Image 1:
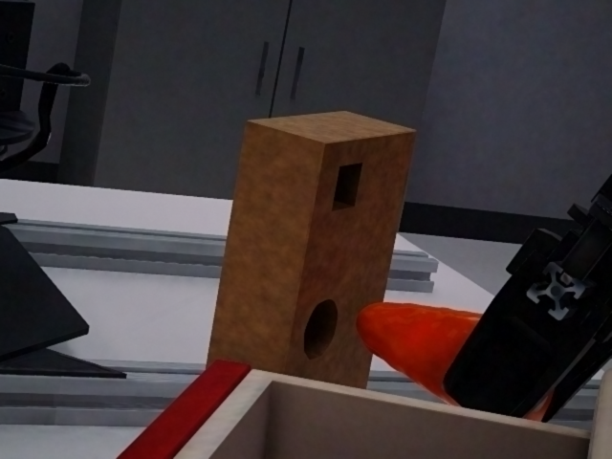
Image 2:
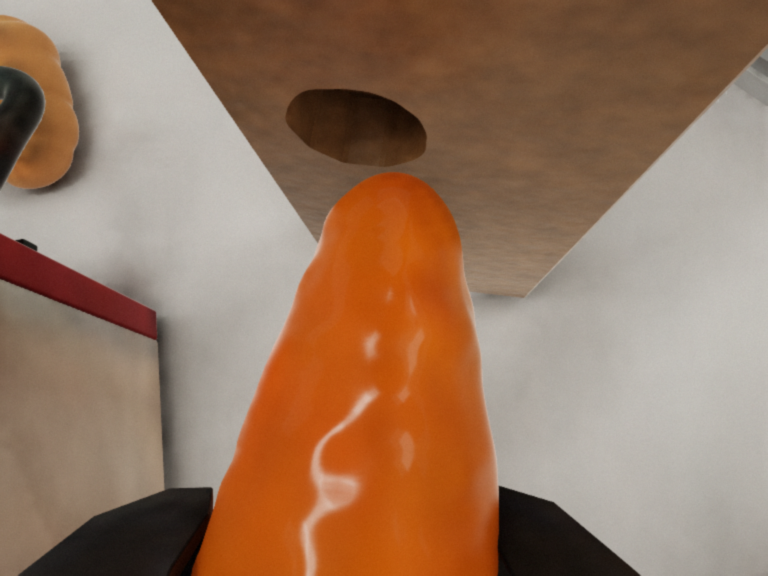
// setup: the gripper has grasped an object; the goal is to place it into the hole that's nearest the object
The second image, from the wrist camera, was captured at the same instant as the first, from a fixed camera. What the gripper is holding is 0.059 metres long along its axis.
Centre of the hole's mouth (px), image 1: (321, 328)
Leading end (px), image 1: (358, 318)
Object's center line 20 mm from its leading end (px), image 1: (418, 340)
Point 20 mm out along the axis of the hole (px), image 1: (379, 350)
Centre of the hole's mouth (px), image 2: (357, 132)
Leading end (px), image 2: (400, 177)
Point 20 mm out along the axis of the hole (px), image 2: (333, 277)
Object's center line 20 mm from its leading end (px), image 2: (379, 345)
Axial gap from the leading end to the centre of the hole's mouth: 8 mm
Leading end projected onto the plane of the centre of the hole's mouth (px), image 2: (408, 116)
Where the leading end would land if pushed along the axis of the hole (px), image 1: (335, 309)
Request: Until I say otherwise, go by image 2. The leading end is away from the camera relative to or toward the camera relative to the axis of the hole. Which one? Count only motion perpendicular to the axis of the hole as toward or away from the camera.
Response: Toward
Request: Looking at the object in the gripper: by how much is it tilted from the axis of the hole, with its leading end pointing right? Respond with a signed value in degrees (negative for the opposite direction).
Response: -1
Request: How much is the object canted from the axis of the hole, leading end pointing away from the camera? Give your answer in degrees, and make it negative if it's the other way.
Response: -1
